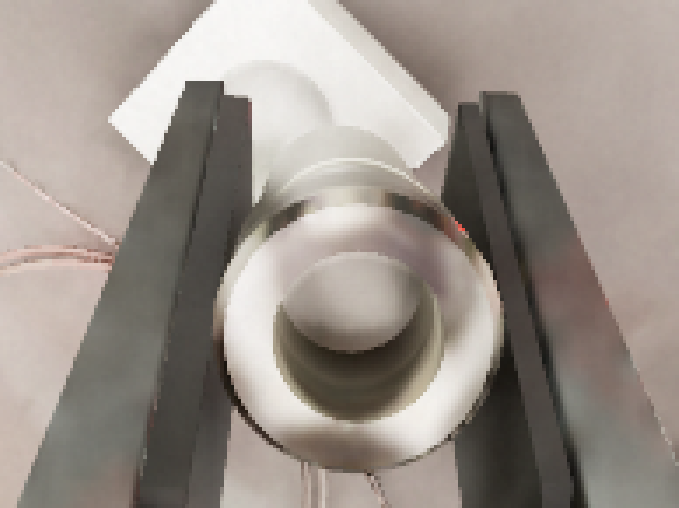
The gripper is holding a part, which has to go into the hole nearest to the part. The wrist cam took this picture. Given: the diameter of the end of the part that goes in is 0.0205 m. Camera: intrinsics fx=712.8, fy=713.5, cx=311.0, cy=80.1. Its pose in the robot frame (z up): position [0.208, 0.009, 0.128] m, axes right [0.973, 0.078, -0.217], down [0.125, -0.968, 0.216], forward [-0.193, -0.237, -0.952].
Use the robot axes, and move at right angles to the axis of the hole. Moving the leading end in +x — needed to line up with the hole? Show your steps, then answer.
Move right ≈ -16.8 mm, along [1.00, 0.08, 0.00]
Move down in the image ≈ -2.6 mm, along [0.08, -1.00, 0.00]
x: -16.8 × 1.0 + -2.6 × 0.08 = -17.0 mm
=> No

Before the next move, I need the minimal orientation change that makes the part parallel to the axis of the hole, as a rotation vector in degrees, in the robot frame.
[11, -12, 0]

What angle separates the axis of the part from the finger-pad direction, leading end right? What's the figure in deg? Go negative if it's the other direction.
0

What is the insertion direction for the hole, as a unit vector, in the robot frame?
[0.00, 0.00, -1.00]

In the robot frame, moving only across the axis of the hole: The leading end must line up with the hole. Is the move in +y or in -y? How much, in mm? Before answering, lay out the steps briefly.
Move right ≈ -16.8 mm, along [1.00, 0.08, 0.00]
Move down in the image ≈ -2.6 mm, along [0.08, -1.00, 0.00]
y: -16.8 × 0.08 + -2.6 × -1.0 = 1.3 mm
=> +y, 1.3 mm

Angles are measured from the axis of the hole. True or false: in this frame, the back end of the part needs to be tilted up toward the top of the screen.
False

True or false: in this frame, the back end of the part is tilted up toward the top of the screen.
True

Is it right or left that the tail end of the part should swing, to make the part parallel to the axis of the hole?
Left

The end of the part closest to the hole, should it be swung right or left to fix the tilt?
It should be swung right.

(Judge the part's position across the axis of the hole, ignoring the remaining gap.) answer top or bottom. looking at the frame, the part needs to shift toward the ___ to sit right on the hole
top

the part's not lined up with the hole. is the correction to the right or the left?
to the left

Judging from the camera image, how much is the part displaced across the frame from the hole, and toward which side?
16.8 mm toward the right

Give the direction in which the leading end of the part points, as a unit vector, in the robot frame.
[-0.20, -0.18, -0.96]

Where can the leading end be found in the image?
[339, 200]

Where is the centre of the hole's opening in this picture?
[266, 126]

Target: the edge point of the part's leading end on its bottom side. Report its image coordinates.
[339, 275]

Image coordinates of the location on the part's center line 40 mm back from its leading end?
[359, 313]

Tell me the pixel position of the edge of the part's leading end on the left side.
[263, 197]

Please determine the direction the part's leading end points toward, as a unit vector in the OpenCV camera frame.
[0.00, -0.05, 1.00]

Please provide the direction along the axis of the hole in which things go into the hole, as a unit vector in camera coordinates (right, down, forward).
[0.22, -0.22, 0.95]

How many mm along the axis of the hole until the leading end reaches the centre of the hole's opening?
23.2 mm

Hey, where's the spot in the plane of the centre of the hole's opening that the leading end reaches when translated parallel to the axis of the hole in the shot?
[364, 147]

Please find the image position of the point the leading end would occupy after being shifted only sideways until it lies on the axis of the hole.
[220, 173]

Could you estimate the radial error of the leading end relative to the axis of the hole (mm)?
17.0 mm
